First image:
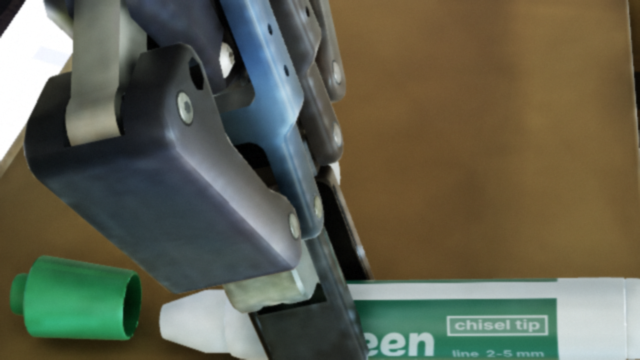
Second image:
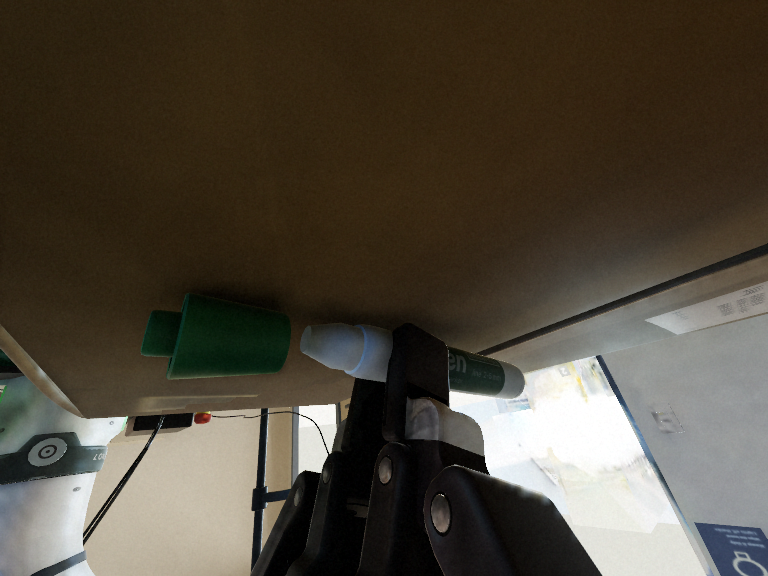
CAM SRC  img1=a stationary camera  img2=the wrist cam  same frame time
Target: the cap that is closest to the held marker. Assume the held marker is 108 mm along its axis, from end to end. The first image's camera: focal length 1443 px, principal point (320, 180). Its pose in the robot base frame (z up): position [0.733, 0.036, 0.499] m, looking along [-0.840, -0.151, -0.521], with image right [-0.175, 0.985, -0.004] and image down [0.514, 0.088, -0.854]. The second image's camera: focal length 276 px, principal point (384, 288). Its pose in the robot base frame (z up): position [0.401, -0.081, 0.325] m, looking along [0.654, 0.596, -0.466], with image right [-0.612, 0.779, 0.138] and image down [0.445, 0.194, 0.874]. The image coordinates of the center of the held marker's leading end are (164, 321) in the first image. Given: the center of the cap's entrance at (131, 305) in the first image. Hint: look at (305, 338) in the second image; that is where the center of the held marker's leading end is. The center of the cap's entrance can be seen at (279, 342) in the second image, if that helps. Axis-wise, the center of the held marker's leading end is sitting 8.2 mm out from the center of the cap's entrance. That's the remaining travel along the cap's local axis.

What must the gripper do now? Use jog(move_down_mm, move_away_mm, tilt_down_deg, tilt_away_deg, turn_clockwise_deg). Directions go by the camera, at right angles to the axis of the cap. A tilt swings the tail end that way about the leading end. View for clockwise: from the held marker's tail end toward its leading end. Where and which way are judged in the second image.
jog(1.6, -2.4, -6, 3, 0)
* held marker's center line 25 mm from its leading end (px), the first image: (269, 320)
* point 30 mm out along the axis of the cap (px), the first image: (258, 318)
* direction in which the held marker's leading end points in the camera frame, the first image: [-0.98, 0.03, 0.20]
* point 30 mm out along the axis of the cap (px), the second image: (368, 349)
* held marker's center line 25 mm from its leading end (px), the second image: (374, 353)
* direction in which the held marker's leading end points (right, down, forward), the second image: [-0.80, -0.30, -0.53]
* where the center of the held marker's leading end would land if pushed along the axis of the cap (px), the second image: (277, 336)
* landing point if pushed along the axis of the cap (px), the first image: (130, 317)

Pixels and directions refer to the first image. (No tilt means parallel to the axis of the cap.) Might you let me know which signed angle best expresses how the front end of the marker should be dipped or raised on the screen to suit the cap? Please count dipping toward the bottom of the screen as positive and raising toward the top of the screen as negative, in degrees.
-6°
